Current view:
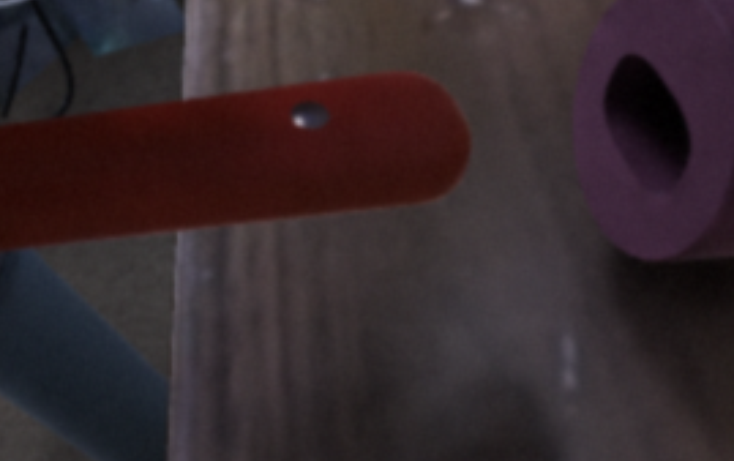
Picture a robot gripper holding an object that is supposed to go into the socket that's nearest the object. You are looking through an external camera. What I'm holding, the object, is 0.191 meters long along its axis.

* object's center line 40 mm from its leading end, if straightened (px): [112, 144]
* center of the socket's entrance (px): [644, 123]
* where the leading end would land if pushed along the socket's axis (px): [636, 121]
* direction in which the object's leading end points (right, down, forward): [0.97, -0.14, 0.22]
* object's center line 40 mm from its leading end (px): [114, 170]
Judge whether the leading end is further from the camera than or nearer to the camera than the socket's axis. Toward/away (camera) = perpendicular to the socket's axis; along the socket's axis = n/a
further
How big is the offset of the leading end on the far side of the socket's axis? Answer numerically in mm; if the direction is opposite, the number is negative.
1.6
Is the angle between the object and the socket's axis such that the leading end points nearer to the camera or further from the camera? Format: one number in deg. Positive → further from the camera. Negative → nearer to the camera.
0
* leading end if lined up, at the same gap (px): [467, 131]
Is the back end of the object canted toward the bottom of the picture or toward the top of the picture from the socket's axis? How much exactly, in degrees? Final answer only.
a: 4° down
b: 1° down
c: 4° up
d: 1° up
a
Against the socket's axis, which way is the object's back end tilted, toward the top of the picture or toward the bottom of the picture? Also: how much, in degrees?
down, 4°
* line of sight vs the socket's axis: 56°
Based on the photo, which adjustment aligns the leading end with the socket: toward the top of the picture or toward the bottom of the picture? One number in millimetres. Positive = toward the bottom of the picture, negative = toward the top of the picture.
0.2
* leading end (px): [461, 129]
